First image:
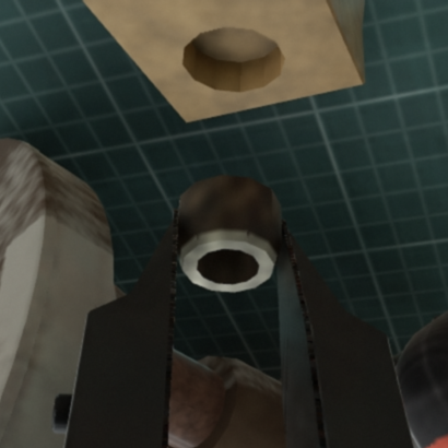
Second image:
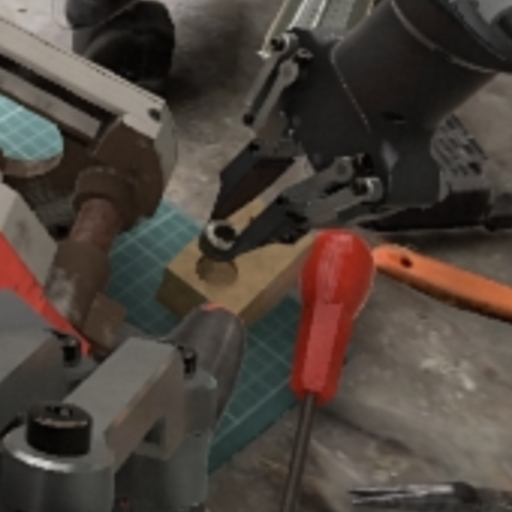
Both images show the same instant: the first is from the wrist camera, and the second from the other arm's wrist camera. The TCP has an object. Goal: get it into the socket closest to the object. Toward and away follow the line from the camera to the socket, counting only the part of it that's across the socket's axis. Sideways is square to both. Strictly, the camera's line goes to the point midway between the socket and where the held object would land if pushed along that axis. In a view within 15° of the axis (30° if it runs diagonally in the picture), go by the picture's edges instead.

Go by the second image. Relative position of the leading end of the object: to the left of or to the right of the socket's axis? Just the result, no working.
Left

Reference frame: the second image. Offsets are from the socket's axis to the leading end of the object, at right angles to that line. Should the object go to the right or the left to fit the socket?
It should go to the right.

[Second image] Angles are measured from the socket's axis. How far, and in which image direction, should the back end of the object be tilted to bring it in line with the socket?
10° to the left

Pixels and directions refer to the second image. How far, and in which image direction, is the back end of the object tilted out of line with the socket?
10° to the right

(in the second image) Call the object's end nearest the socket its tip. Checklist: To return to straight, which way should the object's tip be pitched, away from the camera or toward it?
The tip should be pitched 7° away from the camera.

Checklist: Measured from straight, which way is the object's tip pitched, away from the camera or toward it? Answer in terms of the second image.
The tip is pitched 7° toward the camera.

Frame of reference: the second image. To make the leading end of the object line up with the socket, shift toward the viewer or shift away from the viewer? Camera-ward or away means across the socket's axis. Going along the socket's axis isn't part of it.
Away
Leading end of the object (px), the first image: (229, 209)
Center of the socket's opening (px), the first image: (233, 61)
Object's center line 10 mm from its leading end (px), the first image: (228, 253)
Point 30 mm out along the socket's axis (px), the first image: (229, 195)
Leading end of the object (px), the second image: (217, 246)
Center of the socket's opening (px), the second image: (216, 269)
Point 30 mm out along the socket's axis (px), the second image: (222, 245)
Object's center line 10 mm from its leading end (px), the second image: (223, 236)
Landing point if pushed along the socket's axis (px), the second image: (211, 271)
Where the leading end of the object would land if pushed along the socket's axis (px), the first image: (233, 70)
